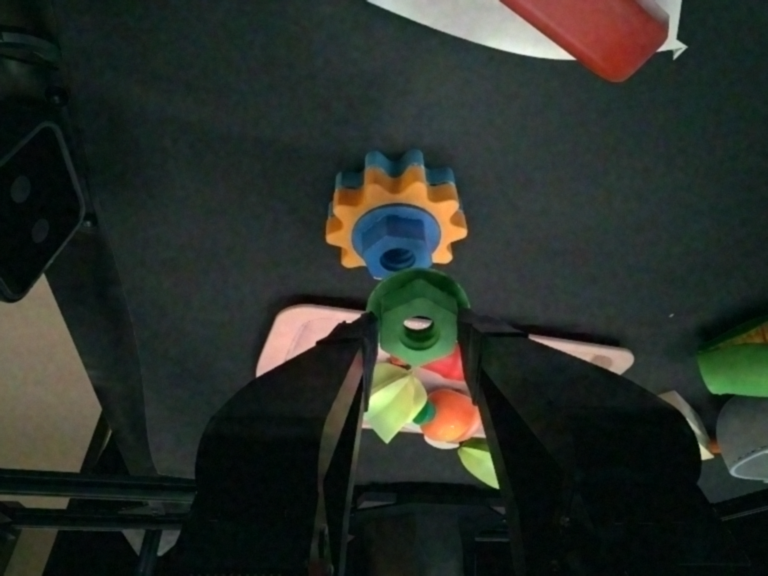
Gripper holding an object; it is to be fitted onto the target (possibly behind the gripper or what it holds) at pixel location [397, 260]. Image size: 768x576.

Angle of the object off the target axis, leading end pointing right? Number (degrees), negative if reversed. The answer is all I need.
1
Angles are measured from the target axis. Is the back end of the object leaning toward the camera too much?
Yes
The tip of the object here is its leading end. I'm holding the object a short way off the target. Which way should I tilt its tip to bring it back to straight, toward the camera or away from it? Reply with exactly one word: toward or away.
toward
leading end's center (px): [417, 312]
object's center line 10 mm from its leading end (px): [418, 329]
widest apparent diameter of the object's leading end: 103 px
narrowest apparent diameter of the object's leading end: 87 px
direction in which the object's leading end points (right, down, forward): [0.03, -0.49, 0.87]
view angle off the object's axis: 32°
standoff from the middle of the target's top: 24 mm
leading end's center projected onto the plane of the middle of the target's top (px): [412, 258]
